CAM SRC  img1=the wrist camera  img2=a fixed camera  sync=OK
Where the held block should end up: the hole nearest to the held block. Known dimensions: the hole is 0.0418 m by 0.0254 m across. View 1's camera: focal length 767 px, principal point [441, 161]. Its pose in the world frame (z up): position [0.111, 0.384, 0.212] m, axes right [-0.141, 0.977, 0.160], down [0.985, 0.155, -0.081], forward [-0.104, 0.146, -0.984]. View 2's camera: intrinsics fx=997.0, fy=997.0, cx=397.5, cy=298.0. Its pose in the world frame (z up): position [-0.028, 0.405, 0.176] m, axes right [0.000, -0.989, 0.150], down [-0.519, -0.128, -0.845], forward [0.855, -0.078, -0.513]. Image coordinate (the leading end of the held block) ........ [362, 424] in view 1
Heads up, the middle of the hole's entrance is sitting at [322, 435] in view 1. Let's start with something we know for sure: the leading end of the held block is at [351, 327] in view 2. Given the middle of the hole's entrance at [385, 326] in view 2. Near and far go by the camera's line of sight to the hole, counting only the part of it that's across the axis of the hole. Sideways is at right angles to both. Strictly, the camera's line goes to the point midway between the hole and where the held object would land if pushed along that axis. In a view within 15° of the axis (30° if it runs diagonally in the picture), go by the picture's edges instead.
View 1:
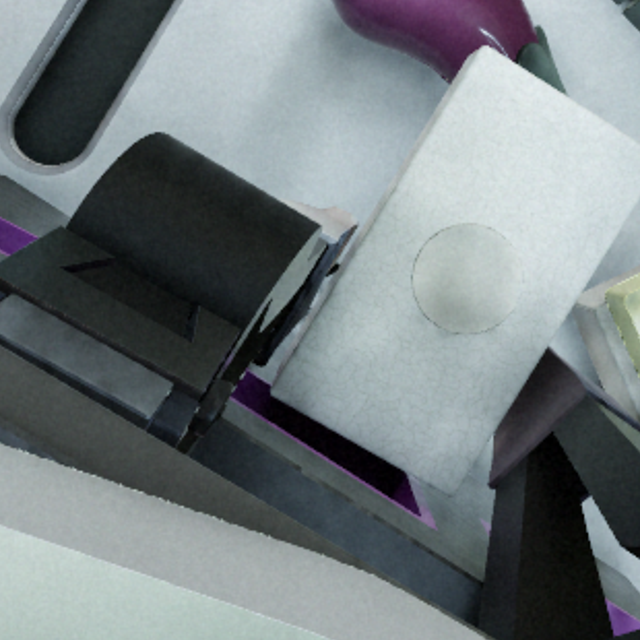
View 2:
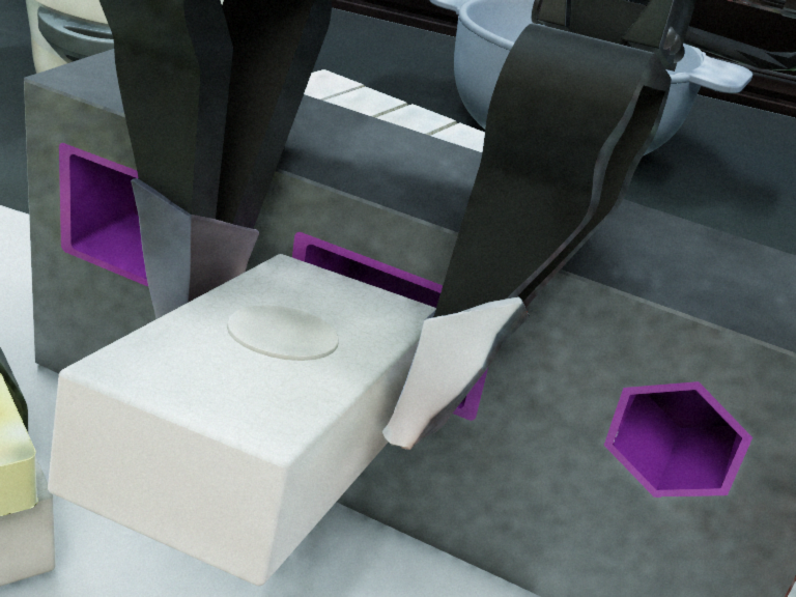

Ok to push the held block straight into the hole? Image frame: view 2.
Not yet. Tilt the held block's tail end 2 degrees toward the bottom of the picture and 10 degrees away from the viewer, pivoting on its leading end. Move the held block 4.9 mm toward the bottom of the picture and 2.2 mm toward the viewer. Then push it straight in.
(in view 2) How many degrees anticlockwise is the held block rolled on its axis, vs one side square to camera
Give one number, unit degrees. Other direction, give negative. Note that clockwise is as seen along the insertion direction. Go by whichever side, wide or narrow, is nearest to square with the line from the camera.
36
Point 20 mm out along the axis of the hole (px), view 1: [381, 344]
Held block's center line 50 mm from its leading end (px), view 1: [501, 200]
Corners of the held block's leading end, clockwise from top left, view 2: [279, 251], [447, 309], [423, 404], [262, 343]
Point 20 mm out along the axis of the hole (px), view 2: [341, 370]
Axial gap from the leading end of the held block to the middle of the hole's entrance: 5.8 mm
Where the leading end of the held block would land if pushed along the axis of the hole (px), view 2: [363, 315]
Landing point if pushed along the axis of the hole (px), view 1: [345, 450]
